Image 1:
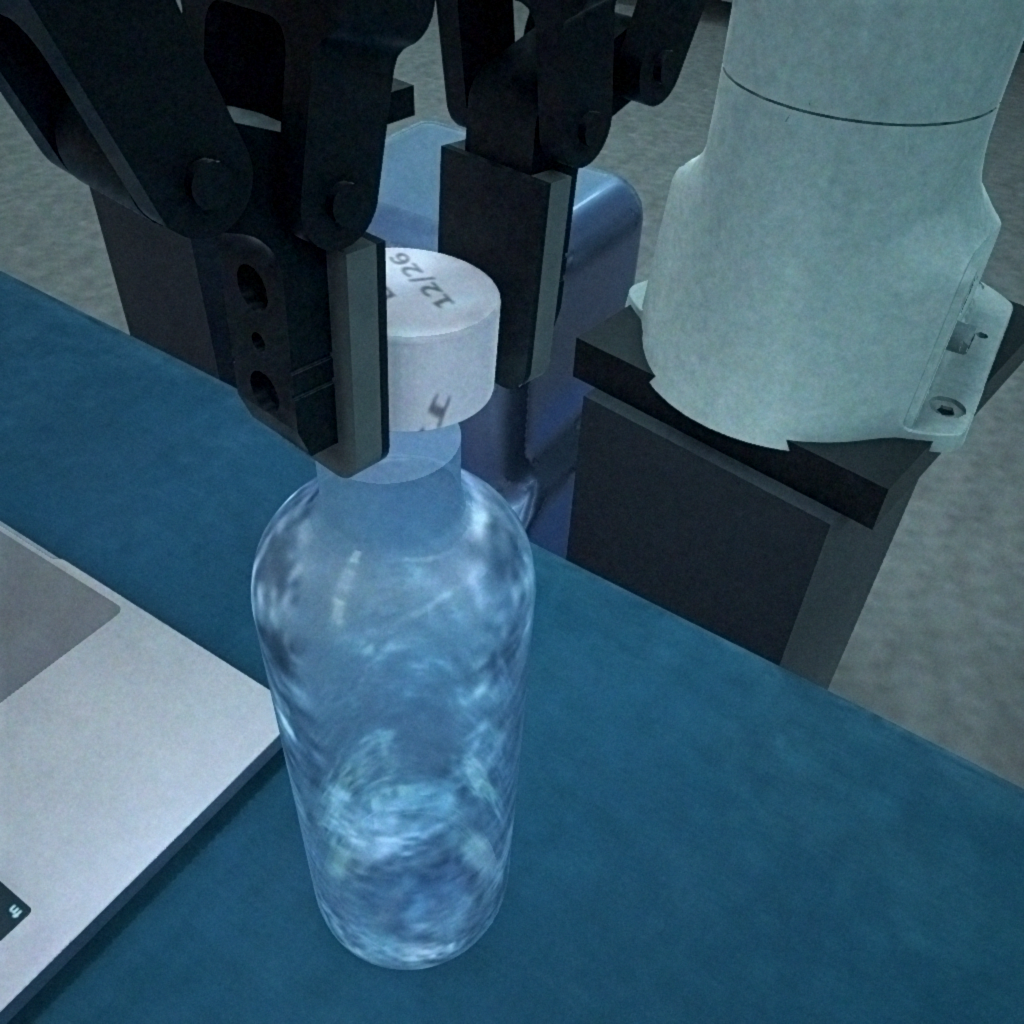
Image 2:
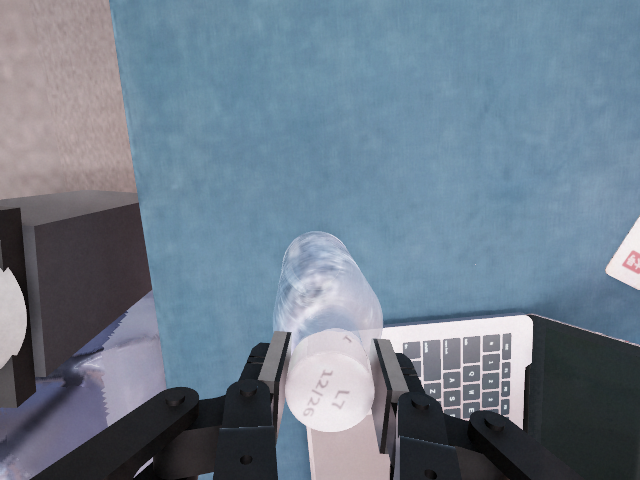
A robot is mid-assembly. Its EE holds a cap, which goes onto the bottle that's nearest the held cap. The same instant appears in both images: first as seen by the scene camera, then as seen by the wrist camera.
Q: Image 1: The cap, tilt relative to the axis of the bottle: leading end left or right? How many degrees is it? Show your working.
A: Leading end at [399, 379]
10 mm back along its center line: [400, 327]
If it were straight, that would be at [397, 328]
The difference has a component of 3.5 px right
At about 6.15 px/mm, that's 3.5 / 6.15 = 0.6 mm
Its rear end leans asin(0.6 / 10) = 3° that way, so its leading end points left
So: left, 3°
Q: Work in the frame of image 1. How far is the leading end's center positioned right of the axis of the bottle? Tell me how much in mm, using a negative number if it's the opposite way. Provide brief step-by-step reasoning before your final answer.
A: Leading end at [399, 379], bottle at [388, 435]
Gap along the axis ≈ 10.7 mm
Pushed straight on, it lands at [402, 429]
Its miss has a component of 14.9 px right
Scale that way ≈ 5.67 px/mm
Offset = 14.9 / 5.67 = 2.6 mm
So: 2.6
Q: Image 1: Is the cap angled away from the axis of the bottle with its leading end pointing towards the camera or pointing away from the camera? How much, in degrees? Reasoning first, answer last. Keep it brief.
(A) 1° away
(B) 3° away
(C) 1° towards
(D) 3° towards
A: Leading end at [399, 379]
10 mm back along its center line: [400, 327]
If it were straight, that would be at [397, 328]
The difference has a component of 1.6 px away from the camera
At about 3.23 px/mm, that's 1.6 / 3.23 = 0.5 mm
Its rear end leans asin(0.5 / 10) = 3° that way, so its leading end points towards the camera
So: D
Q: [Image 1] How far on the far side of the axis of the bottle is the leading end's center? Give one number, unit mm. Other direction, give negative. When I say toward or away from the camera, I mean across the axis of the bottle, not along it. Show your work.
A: Image 1: leading end at [399, 379], bottle at [388, 435]
Image 2: leading end at [329, 368], bottle at [334, 356]
Let g be the gap along the axis, d the offset away from image 1's camera, and s the offset to the right in image 1
s ≈ 2.6 mm
In image 1 it looks 9.4 mm out along the axis: 0.79 g + 0.61 d - 0.01 s = 9.4
In image 2 it looks -2.8 mm across the axis (right is positive): -0.81 d - 0.59 s = -2.8
Solving: g = 10.7 mm, d = 1.6 mm
So: 1.6
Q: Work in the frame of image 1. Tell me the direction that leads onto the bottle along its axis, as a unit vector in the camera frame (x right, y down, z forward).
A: [-0.04, 0.74, 0.67]
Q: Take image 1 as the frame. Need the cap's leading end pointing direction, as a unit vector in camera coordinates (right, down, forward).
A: [-0.09, 0.77, 0.63]
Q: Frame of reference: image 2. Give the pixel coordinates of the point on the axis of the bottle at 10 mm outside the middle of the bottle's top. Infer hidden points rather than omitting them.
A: [336, 369]
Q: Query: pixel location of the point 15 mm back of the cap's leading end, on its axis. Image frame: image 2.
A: [329, 391]
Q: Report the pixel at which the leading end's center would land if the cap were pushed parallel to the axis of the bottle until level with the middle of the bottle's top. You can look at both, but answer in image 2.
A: [327, 355]
